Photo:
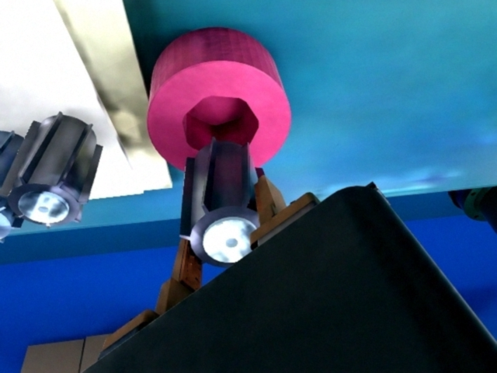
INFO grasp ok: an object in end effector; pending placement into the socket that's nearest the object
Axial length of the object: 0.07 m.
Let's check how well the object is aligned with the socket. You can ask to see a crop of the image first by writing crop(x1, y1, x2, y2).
crop(110, 30, 390, 310)
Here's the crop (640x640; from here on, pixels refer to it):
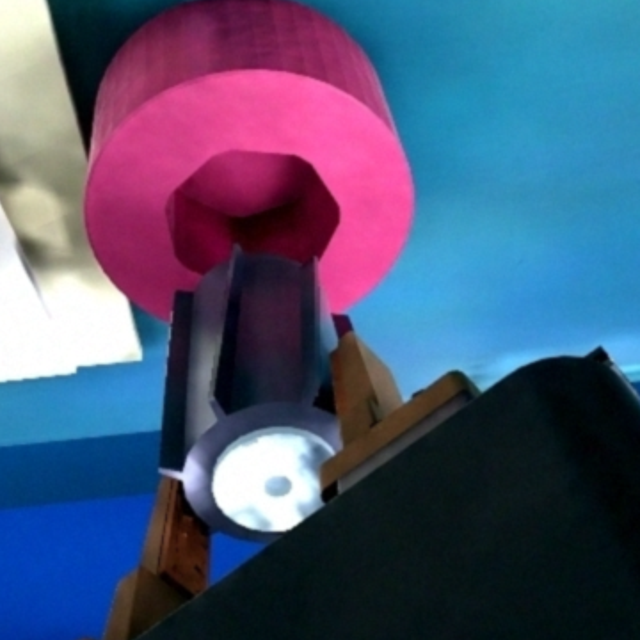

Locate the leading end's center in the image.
x=258, y=316

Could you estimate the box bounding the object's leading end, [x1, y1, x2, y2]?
[187, 252, 329, 374]

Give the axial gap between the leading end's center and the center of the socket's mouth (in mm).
24.6 mm

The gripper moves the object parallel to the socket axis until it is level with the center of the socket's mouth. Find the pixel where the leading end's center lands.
x=252, y=259

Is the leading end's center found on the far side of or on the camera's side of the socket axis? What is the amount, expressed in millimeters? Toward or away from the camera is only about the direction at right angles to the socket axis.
far side, 13.3 mm

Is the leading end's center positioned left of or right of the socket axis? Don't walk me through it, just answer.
left

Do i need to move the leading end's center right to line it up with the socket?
yes

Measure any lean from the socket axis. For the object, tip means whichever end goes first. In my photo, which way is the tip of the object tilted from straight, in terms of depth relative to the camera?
Away from the camera

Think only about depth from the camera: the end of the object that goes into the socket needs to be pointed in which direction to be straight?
Toward the camera
